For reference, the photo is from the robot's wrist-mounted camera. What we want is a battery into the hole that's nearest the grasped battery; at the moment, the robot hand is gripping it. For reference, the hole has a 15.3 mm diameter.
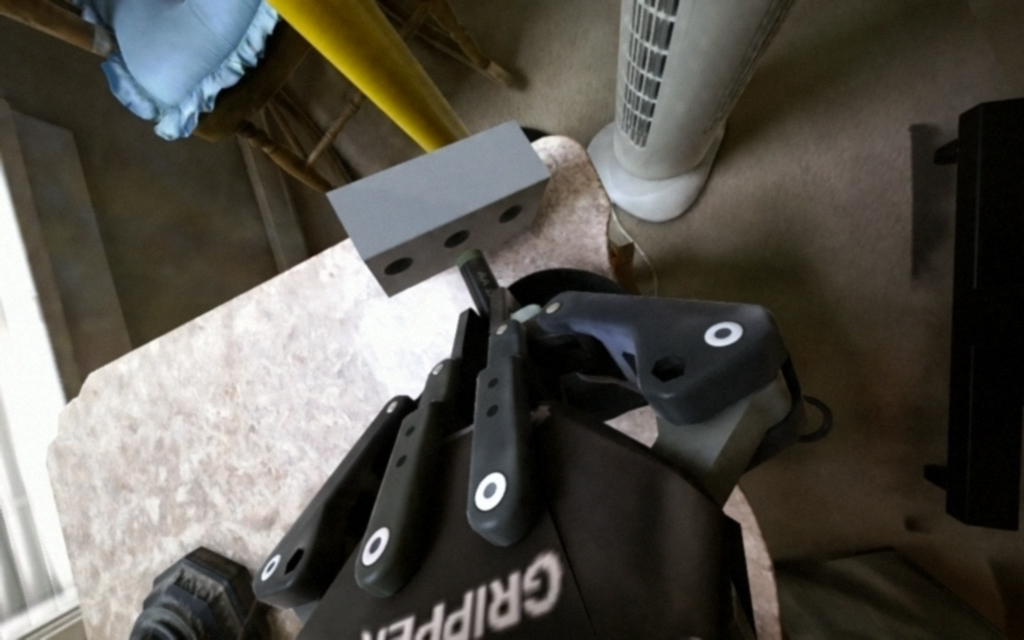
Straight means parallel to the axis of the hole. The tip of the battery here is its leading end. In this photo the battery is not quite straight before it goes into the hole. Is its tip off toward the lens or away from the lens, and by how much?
Away from the lens, 14.4°
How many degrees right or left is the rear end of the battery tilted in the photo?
4.7° left.
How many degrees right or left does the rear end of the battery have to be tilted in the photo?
4.7° right.
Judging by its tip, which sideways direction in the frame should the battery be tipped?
Left
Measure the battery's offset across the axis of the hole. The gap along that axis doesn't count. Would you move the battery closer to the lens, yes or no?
No
